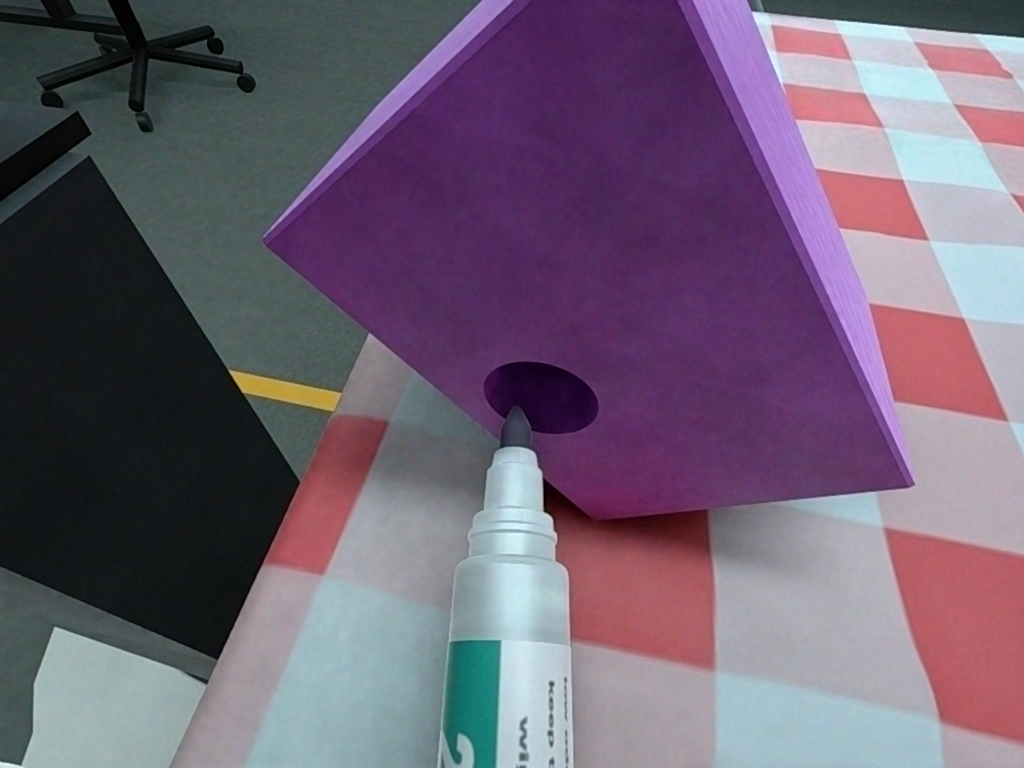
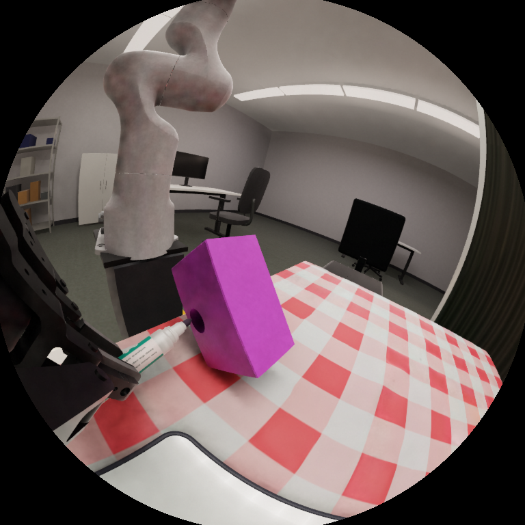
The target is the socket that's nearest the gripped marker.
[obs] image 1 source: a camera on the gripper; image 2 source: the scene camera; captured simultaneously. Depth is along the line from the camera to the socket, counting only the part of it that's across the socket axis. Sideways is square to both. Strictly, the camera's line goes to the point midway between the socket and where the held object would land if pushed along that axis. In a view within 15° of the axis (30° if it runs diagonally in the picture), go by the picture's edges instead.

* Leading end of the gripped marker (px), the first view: (516, 407)
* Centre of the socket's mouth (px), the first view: (539, 400)
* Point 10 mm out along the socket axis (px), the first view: (527, 449)
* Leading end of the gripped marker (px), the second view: (191, 319)
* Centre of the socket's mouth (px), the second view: (196, 321)
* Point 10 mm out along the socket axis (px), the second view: (186, 325)
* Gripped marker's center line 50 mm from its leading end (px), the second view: (140, 357)
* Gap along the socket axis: 2.8 mm
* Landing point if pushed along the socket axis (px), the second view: (194, 317)
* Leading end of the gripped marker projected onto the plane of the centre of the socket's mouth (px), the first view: (520, 394)
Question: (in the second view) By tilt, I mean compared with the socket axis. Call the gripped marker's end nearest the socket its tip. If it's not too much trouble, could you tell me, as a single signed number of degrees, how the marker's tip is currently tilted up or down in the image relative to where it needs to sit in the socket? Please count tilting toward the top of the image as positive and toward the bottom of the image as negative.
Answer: +13.2°
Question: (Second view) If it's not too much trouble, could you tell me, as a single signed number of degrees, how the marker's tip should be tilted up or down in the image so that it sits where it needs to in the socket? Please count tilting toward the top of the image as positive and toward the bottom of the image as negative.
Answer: -13.2°
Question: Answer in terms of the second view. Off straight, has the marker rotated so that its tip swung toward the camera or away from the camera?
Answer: Away from the camera
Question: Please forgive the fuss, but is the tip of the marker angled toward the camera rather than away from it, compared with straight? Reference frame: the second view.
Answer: No
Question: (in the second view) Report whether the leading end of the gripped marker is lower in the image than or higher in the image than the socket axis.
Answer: Higher
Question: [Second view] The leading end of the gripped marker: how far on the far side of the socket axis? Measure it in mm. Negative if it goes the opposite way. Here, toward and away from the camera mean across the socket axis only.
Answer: +2.0
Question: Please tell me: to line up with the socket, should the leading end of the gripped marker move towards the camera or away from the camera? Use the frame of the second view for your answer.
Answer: Towards
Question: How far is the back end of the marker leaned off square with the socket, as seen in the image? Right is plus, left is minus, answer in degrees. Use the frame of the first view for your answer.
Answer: 12.4°
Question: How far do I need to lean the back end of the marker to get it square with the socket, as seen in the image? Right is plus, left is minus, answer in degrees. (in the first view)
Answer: -12.4°
